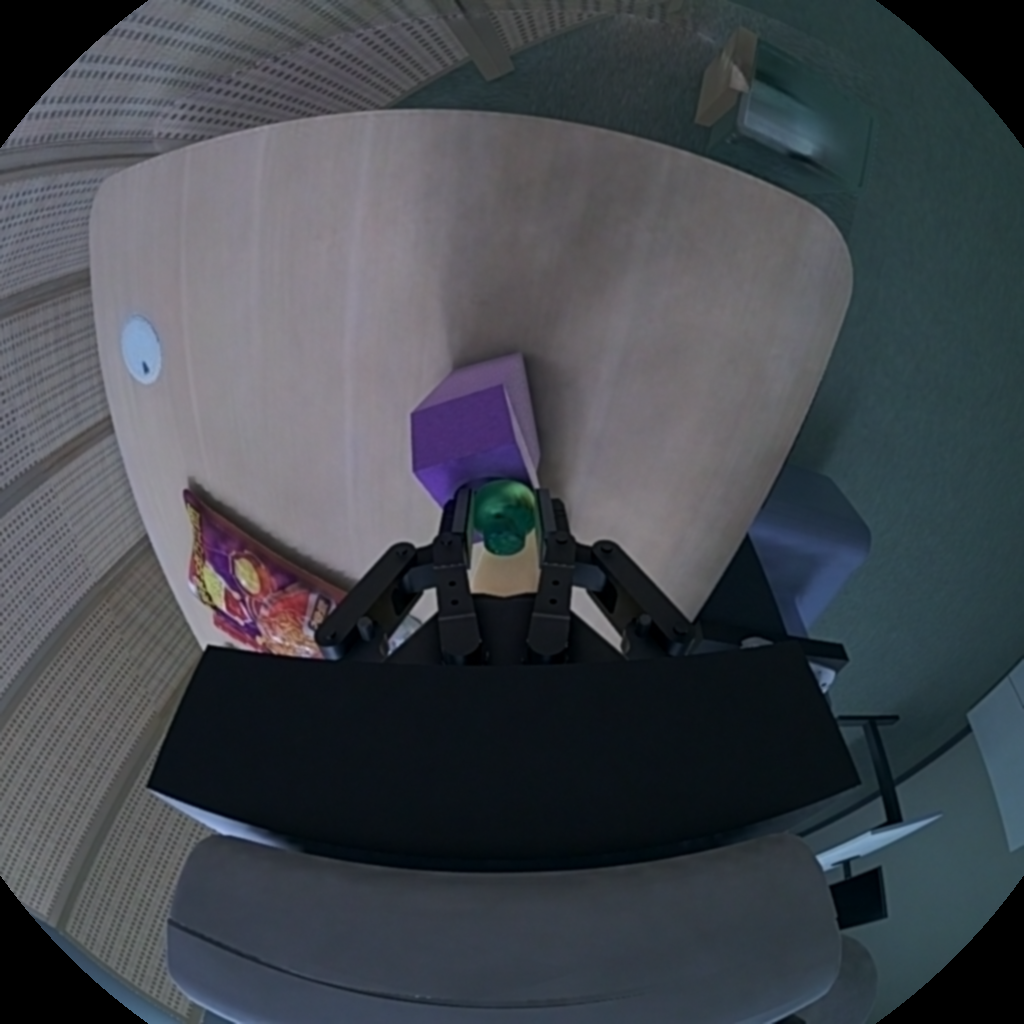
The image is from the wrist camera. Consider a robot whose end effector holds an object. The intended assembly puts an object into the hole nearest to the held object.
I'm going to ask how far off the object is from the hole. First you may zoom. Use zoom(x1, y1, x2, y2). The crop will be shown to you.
zoom(420, 420, 590, 590)
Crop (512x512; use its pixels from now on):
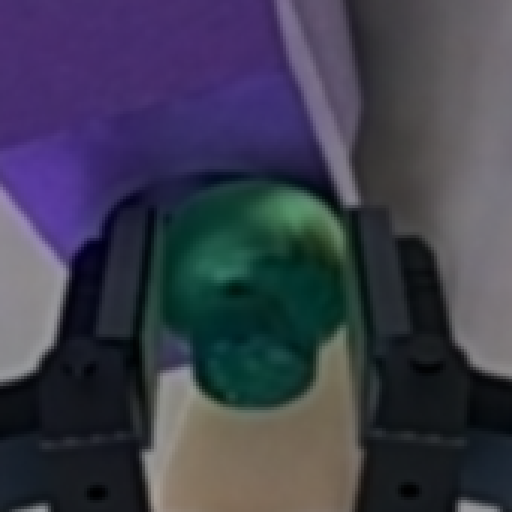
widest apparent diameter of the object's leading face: 182 px
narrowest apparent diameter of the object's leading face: 122 px
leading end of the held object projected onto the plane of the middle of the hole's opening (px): (248, 221)
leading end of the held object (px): (252, 242)

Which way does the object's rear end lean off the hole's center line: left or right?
left

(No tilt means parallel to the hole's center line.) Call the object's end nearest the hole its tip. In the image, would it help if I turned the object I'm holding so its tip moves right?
No
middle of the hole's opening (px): (197, 228)

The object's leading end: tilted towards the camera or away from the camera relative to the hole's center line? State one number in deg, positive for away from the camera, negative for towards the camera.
+11
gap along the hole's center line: 4.4 mm

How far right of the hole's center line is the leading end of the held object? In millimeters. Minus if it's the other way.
+9.1
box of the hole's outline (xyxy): [99, 170, 294, 279]
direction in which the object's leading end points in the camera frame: [-0.03, -0.76, 0.65]
